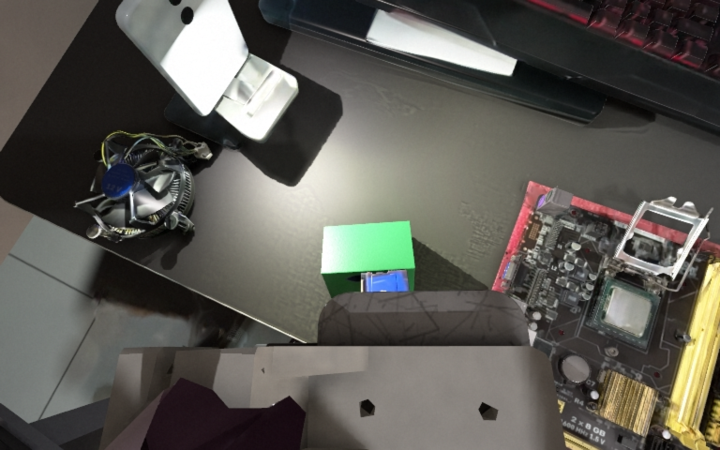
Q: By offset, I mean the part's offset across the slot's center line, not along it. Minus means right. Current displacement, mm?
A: -9.4 mm

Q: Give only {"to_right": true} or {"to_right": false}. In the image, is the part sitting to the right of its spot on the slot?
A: {"to_right": true}

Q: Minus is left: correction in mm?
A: -9.4 mm

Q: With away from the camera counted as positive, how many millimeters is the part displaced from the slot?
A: -13.0 mm

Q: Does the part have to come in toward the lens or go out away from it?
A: out

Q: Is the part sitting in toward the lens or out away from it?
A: in

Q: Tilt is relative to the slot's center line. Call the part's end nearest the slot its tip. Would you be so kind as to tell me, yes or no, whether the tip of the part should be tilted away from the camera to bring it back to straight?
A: No

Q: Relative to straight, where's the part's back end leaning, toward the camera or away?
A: It's leaning toward the camera.
